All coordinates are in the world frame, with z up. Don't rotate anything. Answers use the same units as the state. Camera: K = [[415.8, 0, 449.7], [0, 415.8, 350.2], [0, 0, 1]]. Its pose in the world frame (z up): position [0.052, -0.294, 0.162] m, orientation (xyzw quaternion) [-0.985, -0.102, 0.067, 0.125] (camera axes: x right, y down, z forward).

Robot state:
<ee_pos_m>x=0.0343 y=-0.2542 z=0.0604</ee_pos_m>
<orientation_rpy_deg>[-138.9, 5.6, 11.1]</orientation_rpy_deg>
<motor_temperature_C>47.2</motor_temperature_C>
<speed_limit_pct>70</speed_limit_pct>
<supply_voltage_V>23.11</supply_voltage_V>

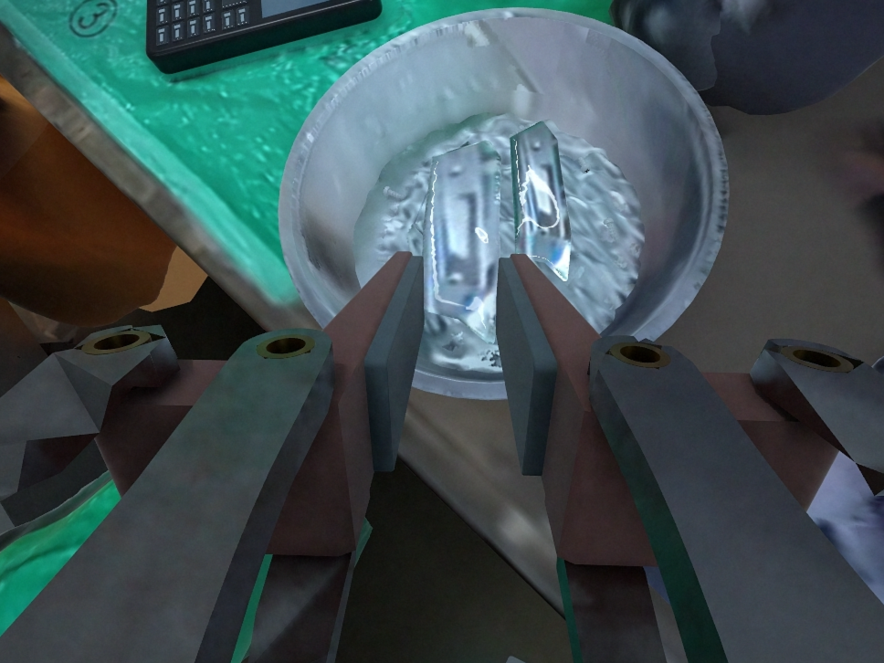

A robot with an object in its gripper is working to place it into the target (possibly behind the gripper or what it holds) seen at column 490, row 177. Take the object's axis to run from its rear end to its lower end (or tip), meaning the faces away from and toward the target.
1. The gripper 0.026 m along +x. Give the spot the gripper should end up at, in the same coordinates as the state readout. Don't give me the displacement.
x=0.0603 y=-0.2542 z=0.0604

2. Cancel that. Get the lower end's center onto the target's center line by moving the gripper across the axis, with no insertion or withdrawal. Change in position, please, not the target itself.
x=0.0026 y=0.0281 z=0.0000

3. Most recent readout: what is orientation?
[-138.9, 5.6, 11.1]
